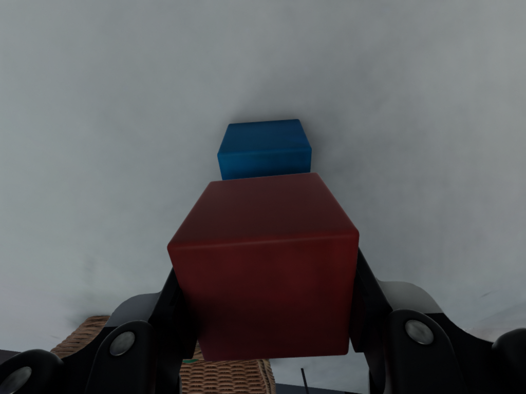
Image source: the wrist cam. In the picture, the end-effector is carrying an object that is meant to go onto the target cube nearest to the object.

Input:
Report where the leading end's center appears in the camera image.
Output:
(267, 222)

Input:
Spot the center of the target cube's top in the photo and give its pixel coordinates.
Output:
(266, 190)

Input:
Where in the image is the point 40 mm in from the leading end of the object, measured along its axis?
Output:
(268, 284)

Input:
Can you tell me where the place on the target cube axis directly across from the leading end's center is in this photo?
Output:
(267, 219)

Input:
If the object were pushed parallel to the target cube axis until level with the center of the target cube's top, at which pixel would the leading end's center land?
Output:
(266, 193)

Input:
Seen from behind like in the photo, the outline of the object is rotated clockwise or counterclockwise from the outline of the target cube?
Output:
counterclockwise

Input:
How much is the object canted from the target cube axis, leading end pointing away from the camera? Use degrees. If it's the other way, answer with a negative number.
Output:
13

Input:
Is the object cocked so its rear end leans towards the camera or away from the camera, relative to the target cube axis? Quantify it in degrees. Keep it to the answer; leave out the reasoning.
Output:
towards, 13°

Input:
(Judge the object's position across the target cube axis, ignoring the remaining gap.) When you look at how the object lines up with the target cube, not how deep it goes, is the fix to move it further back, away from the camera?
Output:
No

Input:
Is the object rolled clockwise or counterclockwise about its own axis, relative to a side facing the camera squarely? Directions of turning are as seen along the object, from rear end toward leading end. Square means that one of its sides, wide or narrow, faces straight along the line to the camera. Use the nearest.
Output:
counterclockwise

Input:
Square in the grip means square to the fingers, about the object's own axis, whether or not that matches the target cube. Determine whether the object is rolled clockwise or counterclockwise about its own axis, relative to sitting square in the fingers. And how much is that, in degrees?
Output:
counterclockwise, 1°
